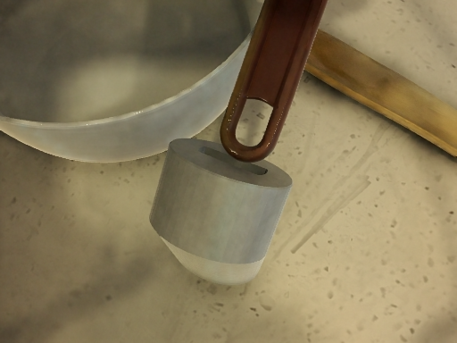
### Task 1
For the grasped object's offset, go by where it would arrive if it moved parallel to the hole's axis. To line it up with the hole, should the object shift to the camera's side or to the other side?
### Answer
the other side
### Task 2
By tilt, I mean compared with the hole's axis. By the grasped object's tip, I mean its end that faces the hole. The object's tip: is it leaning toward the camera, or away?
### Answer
toward
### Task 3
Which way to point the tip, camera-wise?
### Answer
Away from the camera.
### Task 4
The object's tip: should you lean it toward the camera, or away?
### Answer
away
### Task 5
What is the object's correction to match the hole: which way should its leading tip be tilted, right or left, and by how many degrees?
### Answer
Right, 1.8 degrees
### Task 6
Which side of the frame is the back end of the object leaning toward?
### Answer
Right
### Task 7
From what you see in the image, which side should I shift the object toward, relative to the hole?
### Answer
The left
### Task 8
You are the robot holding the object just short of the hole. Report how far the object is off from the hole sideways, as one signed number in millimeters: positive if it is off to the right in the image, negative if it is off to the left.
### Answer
+2.3 mm
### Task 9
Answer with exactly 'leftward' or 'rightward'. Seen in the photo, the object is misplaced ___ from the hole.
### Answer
rightward
